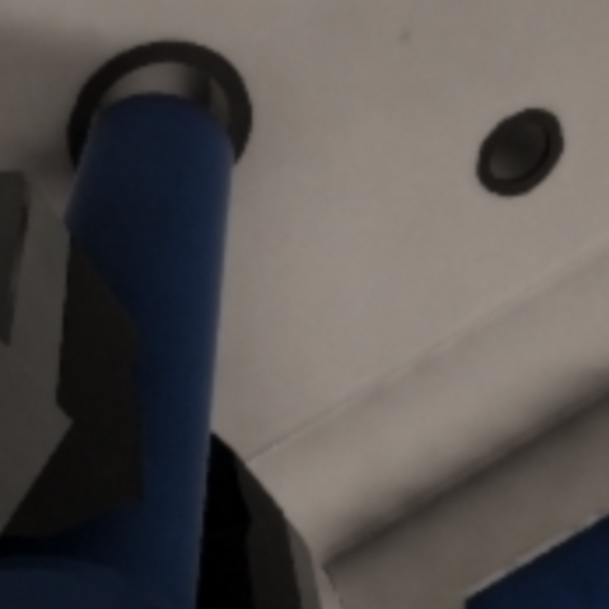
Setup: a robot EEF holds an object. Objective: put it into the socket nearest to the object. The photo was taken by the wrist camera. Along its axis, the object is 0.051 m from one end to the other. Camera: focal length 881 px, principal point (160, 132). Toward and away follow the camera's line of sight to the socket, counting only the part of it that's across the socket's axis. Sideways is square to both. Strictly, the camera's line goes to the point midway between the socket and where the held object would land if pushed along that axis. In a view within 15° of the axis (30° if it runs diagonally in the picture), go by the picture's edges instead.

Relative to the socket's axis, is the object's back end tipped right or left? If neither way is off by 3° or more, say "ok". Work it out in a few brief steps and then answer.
Leading end at (160, 151)
30 mm back along its center line: (116, 371)
If it were straight, that would be at (249, 325)
The difference has a component of 141.5 px left
At about 12.44 px/mm, that's 141.5 / 12.44 = 11.4 mm
Its back end leans asin(11.4 / 30) = 22° that way, so its leading end points right
Answer: Left
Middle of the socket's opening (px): (161, 130)
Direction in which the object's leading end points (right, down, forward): [0.12, -0.58, 0.81]
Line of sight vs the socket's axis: 30°
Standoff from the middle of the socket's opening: 5.4 mm
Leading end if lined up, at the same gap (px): (173, 151)
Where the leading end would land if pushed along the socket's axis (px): (148, 129)
